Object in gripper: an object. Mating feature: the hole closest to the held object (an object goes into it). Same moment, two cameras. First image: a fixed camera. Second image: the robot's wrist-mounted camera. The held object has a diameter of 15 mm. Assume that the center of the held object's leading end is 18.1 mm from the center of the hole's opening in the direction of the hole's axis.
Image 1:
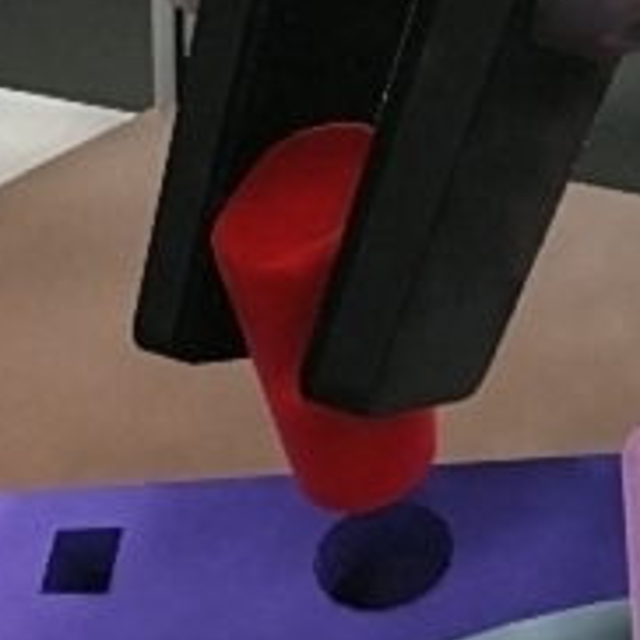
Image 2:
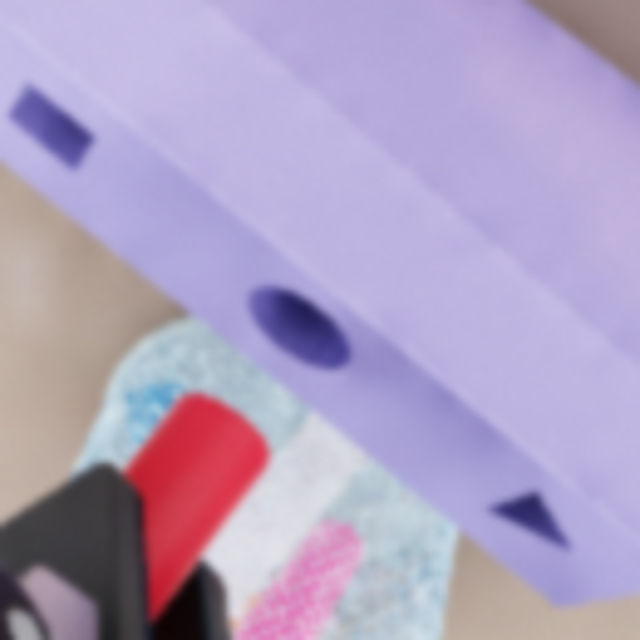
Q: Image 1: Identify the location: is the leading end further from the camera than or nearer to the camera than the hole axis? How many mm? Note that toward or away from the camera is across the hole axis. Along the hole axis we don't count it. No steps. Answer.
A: 1.7 mm further

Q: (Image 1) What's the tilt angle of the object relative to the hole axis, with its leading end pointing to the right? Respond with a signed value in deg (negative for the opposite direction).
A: 2

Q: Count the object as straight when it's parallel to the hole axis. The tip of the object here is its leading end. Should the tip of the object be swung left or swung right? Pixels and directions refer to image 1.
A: It should be swung left.

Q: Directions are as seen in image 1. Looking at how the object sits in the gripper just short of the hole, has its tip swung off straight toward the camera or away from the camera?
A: Its tip has swung 3° away from the camera.

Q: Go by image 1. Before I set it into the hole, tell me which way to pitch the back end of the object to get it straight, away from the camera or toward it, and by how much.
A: Away from the camera by 3°
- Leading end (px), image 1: (364, 461)
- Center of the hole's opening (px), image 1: (381, 555)
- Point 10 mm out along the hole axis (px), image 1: (374, 512)
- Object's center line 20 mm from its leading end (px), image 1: (337, 349)
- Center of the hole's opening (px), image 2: (298, 328)
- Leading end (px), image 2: (228, 424)
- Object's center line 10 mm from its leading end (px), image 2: (185, 481)
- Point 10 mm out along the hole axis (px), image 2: (260, 383)
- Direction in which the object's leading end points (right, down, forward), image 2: [0.59, -0.79, 0.19]
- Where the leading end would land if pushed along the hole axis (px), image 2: (300, 322)
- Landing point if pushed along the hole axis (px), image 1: (378, 545)
